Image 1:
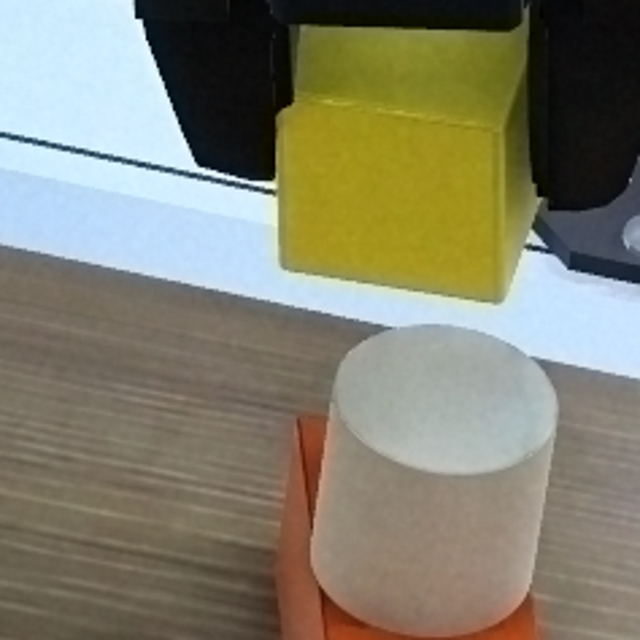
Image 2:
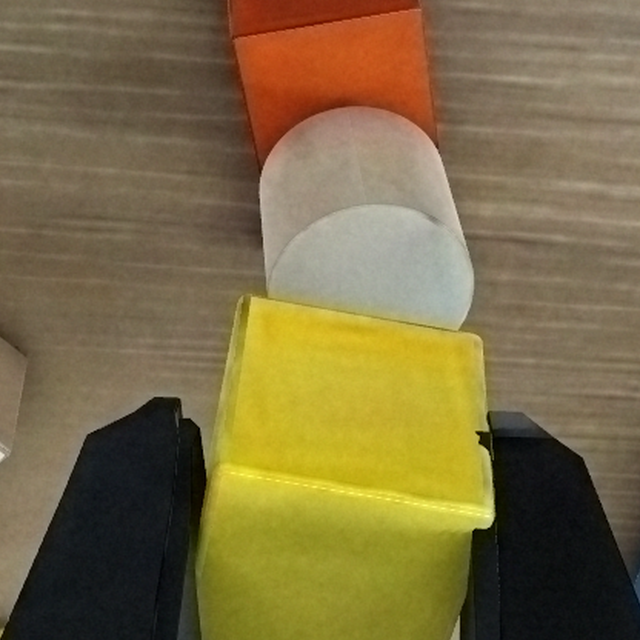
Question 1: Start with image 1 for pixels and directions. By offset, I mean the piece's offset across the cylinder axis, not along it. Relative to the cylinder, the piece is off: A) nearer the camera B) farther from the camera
B
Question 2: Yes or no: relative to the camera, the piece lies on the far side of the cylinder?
Yes
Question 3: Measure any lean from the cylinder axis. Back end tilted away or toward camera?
toward
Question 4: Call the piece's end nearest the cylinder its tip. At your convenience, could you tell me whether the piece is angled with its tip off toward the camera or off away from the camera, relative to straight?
Away
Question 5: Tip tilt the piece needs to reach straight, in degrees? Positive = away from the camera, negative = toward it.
-2.1°
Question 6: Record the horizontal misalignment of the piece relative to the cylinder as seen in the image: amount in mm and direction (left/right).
7 mm left
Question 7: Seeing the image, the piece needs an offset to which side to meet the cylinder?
The right
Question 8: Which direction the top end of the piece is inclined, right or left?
It is inclined to the left.
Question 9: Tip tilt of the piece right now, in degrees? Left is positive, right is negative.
-6.7°
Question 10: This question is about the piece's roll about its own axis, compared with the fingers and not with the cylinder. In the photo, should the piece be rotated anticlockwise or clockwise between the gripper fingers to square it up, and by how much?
It should be rotated 10.9° anticlockwise between the fingers.
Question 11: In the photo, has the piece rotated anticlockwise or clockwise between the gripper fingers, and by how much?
It has rotated 10.9° clockwise between the fingers.
